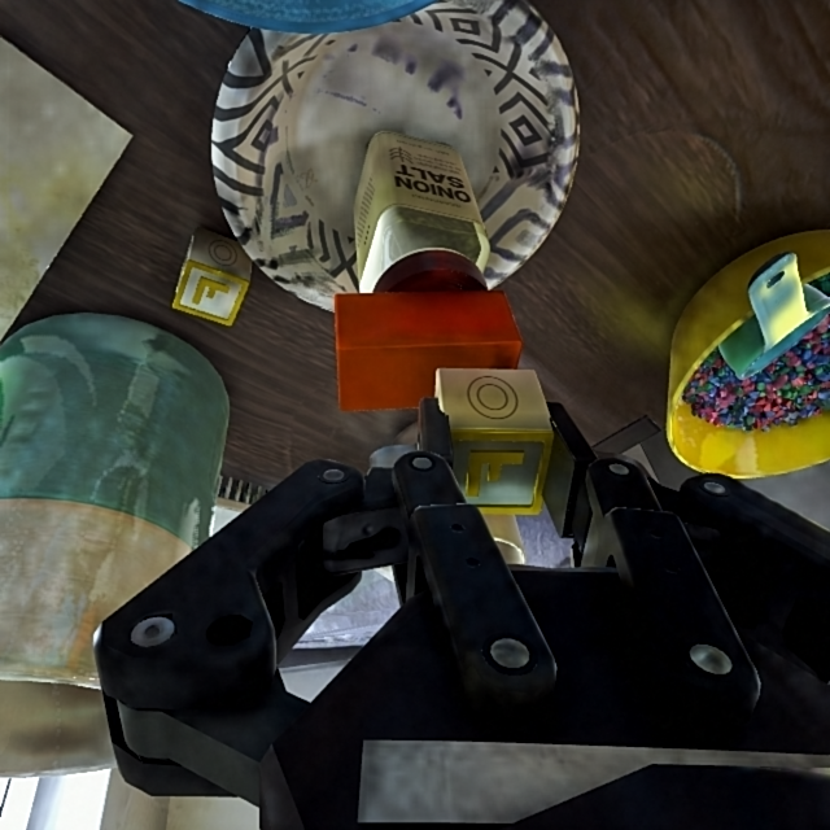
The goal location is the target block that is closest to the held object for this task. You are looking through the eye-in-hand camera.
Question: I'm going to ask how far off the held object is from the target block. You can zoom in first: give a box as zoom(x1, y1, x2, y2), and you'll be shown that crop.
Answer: zoom(190, 140, 610, 560)
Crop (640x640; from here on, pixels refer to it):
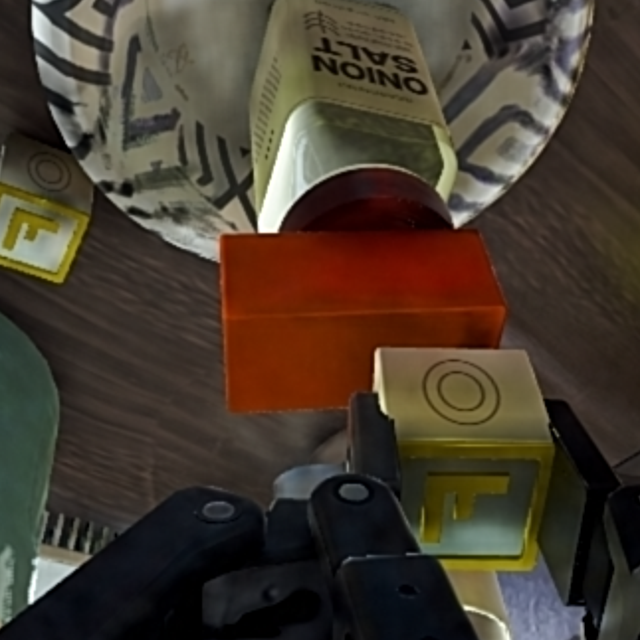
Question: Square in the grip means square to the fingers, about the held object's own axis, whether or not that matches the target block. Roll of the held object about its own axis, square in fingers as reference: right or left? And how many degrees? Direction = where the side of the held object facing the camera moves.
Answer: left, 1.5 degrees
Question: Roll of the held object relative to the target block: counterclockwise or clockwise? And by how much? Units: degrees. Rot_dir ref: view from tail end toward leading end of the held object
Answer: counterclockwise, 0.7 degrees
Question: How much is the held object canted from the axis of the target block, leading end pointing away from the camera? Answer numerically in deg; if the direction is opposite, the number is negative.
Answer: 11.9
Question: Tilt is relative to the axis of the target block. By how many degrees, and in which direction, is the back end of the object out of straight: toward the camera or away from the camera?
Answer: 11.9°, toward the camera
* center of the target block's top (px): (364, 364)
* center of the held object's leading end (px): (444, 407)
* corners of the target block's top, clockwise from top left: (222, 318), (511, 307), (487, 403), (227, 416)
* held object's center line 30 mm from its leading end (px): (462, 507)
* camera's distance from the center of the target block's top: 19.7 cm
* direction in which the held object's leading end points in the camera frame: [-0.02, -0.59, 0.80]
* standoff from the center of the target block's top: 17.3 mm
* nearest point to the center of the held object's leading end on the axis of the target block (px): (376, 422)
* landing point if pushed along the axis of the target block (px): (428, 349)
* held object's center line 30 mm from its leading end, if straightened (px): (477, 528)
